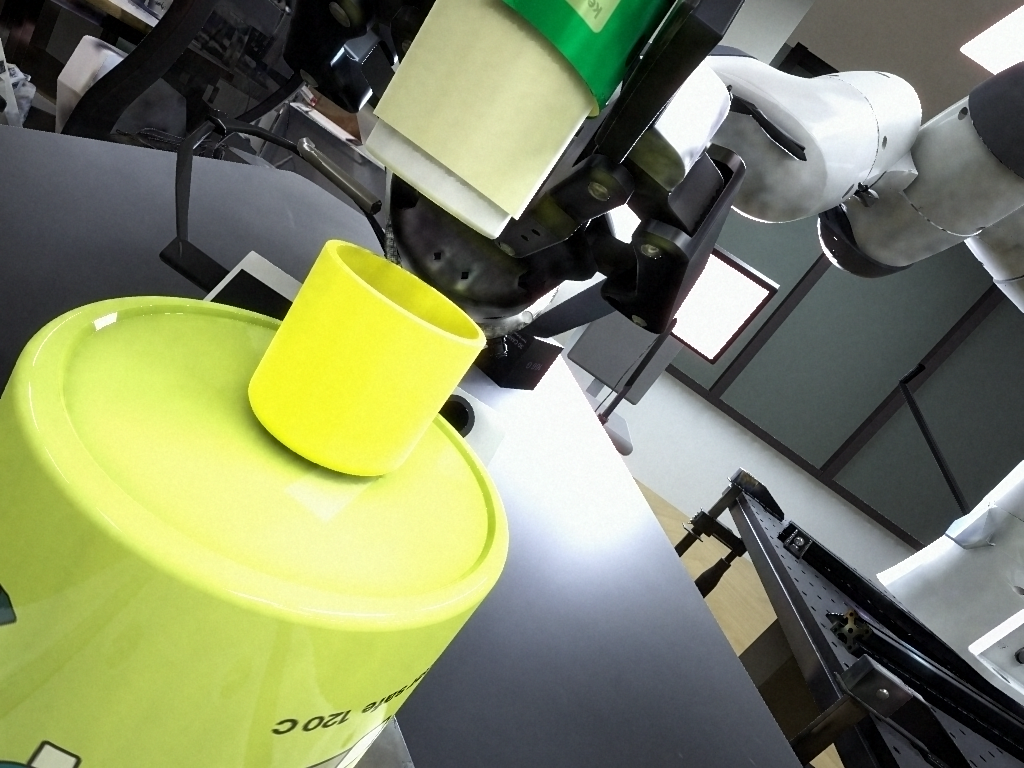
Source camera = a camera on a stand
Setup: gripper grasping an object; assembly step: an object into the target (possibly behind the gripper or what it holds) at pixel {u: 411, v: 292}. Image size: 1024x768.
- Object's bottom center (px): (431, 196)
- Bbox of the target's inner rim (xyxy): [336, 244, 478, 338]
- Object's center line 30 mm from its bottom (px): (540, 21)
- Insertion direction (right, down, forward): [-0.56, 0.79, 0.24]
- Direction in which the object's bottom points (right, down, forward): [-0.57, 0.78, 0.24]
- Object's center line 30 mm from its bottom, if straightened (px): (538, 20)
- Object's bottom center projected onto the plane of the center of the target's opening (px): (384, 274)

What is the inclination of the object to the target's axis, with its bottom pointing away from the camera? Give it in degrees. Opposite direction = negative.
0

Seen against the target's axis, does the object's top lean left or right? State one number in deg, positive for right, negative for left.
1

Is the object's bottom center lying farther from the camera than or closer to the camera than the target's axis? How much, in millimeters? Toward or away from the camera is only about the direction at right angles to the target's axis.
Farther, 0.7 mm
